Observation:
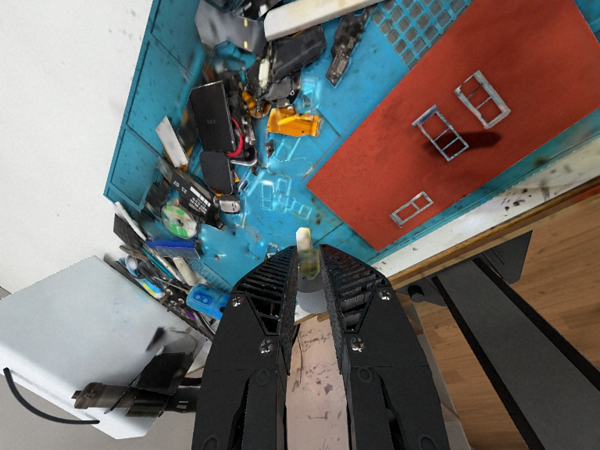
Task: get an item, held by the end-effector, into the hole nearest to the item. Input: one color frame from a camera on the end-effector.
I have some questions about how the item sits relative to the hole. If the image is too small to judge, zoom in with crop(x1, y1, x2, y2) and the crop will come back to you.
crop(260, 200, 370, 310)
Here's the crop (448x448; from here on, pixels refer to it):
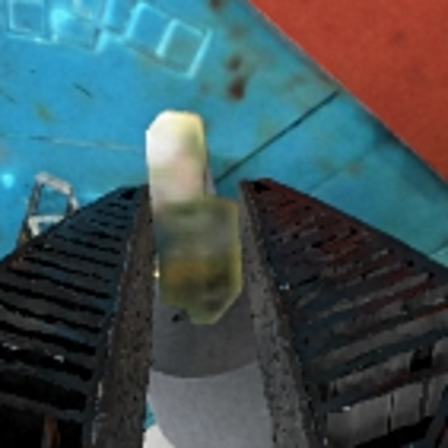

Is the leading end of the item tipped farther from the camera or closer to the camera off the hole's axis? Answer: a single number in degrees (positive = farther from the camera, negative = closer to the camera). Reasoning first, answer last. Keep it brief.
Leading end at (208, 323)
30 mm back along its center line: (178, 190)
If it were straight, that would be at (164, 188)
The difference has a component of 5.5 px closer to the camera
At about 2.84 px/mm, that's 5.5 / 2.84 = 1.9 mm
Its rear end leans asin(1.9 / 30) = 4° that way, so its leading end points farther from the camera
Answer: 4

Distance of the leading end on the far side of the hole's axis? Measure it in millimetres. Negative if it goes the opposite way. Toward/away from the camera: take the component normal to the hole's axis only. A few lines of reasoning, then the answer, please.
Leading end at (208, 323), hole at (212, 309)
Gap along the axis ≈ 1.0 mm
Pushed straight in, it lands at (210, 327)
Its miss has a component of 16.3 px closer to the camera
Scale that way ≈ 3.43 px/mm
Offset = 16.3 / 3.43 = 4.8 mm
Answer: -4.8

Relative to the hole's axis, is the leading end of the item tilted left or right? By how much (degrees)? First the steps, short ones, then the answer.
Leading end at (208, 323)
30 mm back along its center line: (178, 190)
If it were straight, that would be at (164, 188)
The difference has a component of 12.5 px right
At about 5.86 px/mm, that's 12.5 / 5.86 = 2.1 mm
Its rear end leans asin(2.1 / 30) = 4° that way, so its leading end points left
Answer: Left, 4°

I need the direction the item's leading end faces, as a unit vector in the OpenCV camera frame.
[0.20, 0.88, 0.43]
